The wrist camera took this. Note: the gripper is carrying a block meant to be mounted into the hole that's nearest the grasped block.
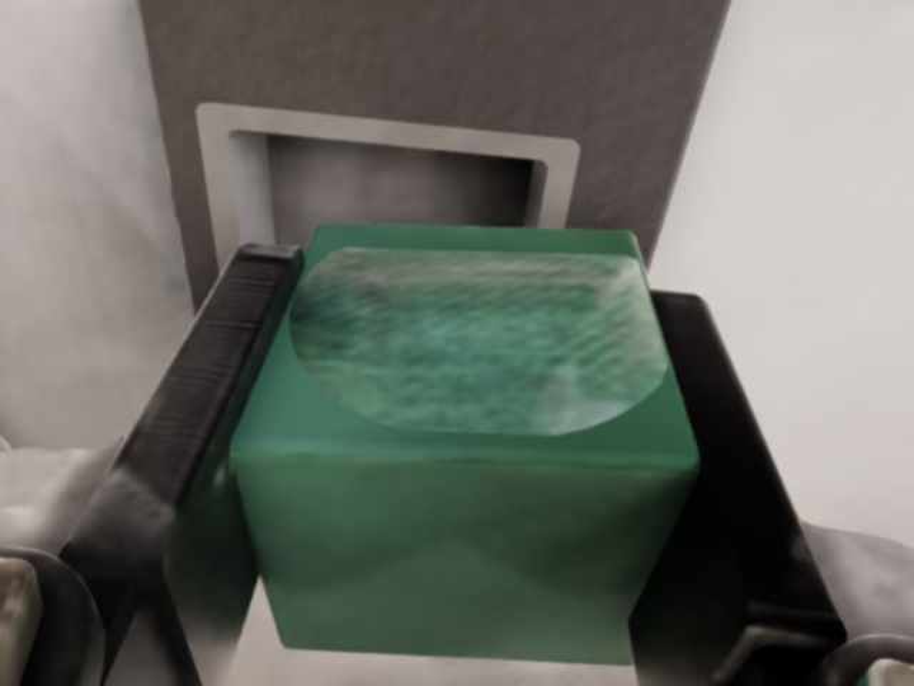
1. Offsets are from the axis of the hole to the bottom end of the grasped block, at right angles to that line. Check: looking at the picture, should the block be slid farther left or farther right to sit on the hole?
Farther left
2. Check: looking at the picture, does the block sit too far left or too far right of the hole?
Too far right
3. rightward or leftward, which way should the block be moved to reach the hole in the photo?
leftward
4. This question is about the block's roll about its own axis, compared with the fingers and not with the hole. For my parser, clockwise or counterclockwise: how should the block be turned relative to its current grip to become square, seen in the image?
clockwise
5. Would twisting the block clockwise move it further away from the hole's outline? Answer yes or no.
No
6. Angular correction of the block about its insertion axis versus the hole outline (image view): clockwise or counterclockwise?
clockwise
